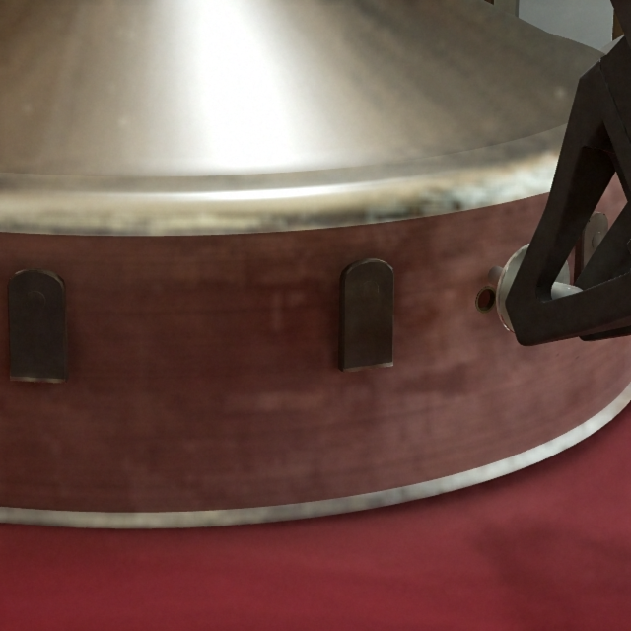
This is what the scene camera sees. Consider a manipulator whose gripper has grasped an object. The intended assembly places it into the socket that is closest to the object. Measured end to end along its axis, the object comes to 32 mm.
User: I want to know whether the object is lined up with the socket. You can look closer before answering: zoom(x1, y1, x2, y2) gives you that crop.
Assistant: zoom(440, 190, 570, 320)
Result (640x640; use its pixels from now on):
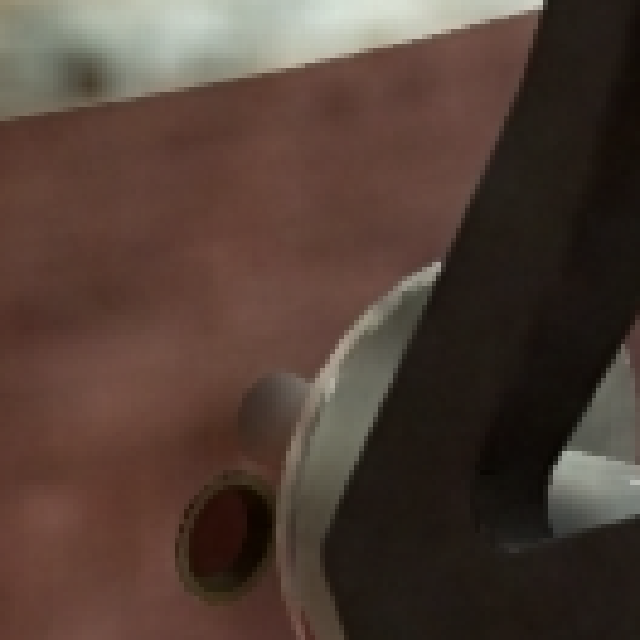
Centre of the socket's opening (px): (231, 539)
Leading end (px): (270, 418)
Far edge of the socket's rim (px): (266, 552)
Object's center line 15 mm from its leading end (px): (448, 481)
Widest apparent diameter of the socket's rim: 109 px
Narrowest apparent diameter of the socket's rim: 75 px
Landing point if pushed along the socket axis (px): (258, 414)
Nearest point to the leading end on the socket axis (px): (243, 543)
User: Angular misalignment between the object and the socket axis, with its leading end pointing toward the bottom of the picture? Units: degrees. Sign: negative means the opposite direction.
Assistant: 0
